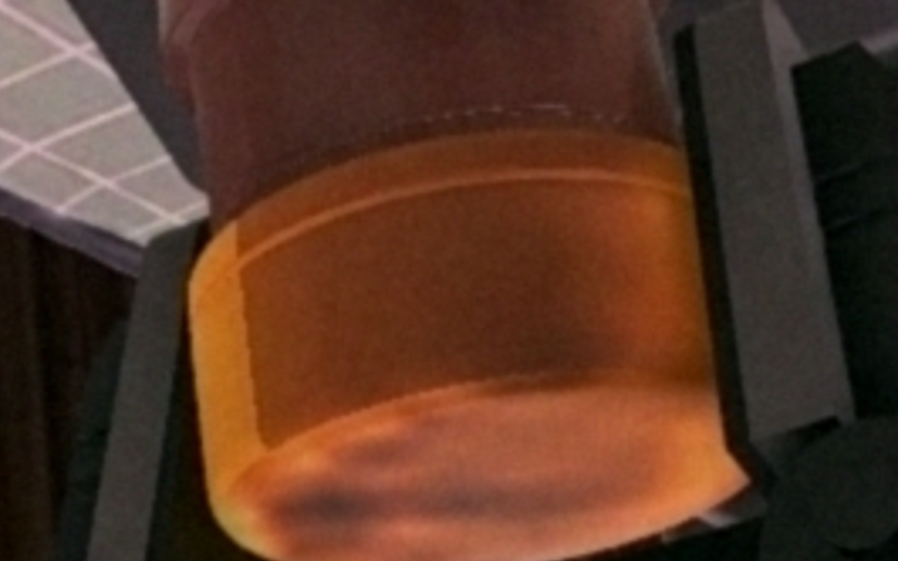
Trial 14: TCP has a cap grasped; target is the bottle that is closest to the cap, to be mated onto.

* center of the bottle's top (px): (453, 222)
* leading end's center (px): (470, 269)
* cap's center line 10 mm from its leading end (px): (490, 401)
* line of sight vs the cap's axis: 64.7°
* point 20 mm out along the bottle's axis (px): (505, 492)
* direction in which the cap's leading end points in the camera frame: [-0.14, -0.86, 0.49]
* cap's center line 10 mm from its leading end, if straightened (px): (496, 403)
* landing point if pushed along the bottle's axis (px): (460, 221)
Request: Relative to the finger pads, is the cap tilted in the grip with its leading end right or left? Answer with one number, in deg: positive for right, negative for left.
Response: -0.3
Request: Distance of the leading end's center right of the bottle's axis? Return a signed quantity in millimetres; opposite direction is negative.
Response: +0.5
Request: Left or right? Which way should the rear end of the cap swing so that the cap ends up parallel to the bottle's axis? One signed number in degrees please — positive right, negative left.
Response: +1.9
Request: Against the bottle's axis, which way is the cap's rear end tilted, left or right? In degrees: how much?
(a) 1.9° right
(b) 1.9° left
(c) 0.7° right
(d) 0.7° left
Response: b
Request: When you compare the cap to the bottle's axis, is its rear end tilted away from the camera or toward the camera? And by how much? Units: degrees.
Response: 4.1° toward
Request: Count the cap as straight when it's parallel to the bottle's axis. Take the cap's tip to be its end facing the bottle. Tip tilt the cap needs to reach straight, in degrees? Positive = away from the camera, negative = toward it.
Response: -4.1°
